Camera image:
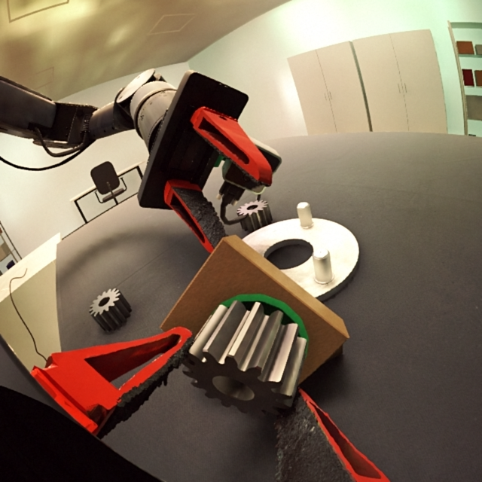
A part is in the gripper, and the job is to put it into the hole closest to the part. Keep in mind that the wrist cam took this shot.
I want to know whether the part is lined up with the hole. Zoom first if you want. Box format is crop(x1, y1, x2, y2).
crop(150, 200, 370, 420)
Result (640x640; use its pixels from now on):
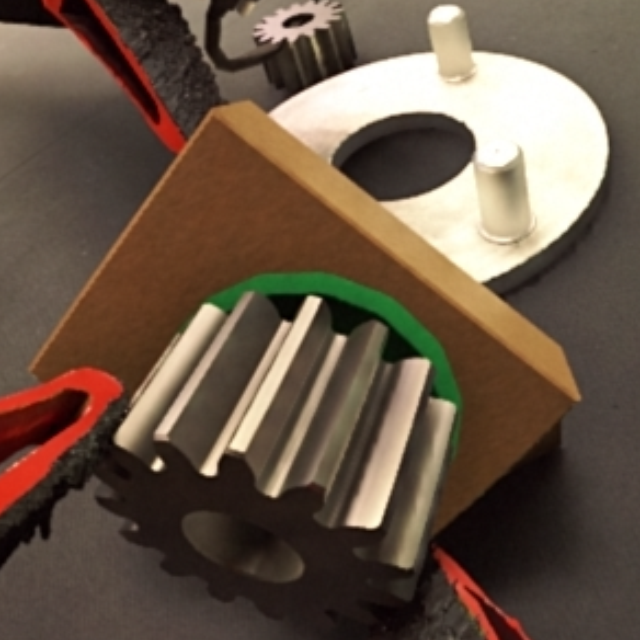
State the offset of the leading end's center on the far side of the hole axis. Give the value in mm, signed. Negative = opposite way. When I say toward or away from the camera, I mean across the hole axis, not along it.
-10
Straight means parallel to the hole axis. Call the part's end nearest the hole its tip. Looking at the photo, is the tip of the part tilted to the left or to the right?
To the right.
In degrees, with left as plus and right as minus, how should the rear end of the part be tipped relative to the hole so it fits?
-2°
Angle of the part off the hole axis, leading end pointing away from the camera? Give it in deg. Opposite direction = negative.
-24
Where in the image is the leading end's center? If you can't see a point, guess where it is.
(310, 403)
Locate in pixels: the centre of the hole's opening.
(305, 417)
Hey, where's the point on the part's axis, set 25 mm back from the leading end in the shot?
(242, 547)
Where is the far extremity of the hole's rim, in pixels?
(264, 513)
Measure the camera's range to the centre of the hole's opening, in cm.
12.1 cm
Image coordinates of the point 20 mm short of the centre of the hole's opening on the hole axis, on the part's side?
(278, 481)
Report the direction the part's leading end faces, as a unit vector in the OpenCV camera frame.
[0.37, -0.45, 0.82]
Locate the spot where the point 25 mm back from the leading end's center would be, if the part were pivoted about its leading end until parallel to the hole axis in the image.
(269, 500)
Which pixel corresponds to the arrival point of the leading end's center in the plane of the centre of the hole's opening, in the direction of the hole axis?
(325, 366)
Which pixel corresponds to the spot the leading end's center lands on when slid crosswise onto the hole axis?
(288, 457)
